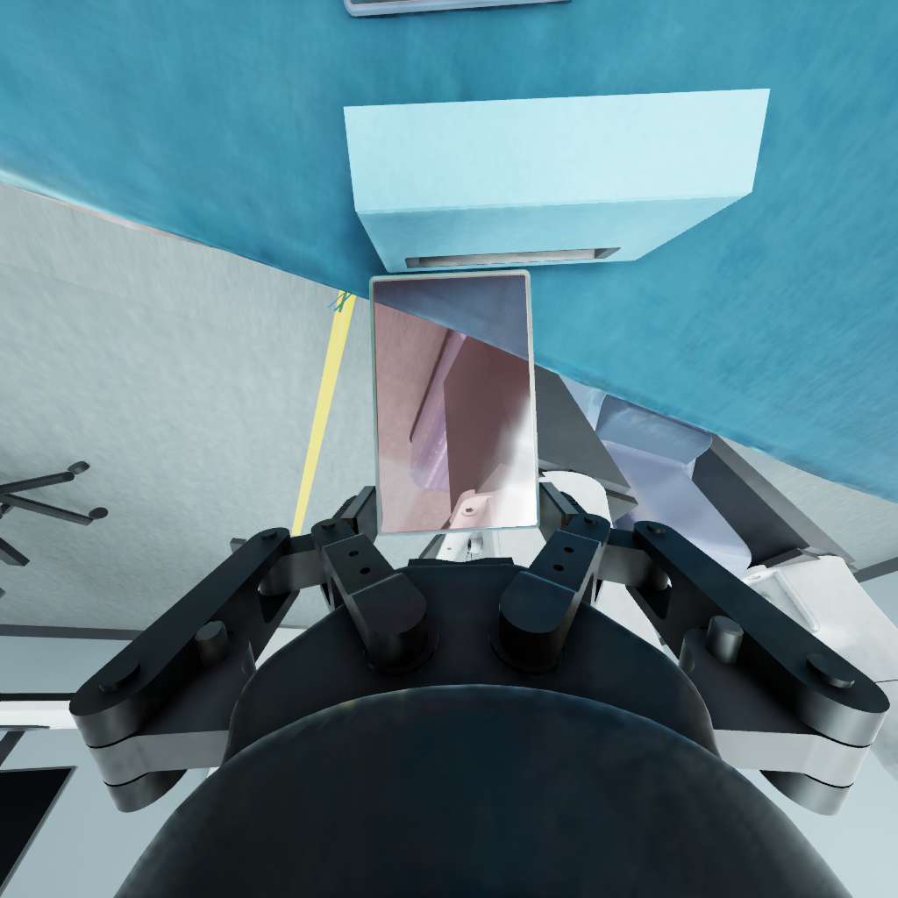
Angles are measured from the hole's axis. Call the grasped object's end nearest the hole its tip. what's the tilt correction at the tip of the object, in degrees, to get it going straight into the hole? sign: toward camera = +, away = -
+11°

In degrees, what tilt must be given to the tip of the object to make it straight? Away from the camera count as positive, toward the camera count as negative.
-11°

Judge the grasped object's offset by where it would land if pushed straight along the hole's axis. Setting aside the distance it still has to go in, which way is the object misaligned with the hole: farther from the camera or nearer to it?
Farther

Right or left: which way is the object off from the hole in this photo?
It's off to the left.

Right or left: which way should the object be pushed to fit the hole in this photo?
It should be pushed to the right.

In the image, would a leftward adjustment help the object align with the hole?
No

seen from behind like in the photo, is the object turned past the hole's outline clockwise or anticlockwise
anticlockwise

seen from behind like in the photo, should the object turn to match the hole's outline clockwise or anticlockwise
clockwise

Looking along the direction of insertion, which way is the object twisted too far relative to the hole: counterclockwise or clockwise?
counterclockwise
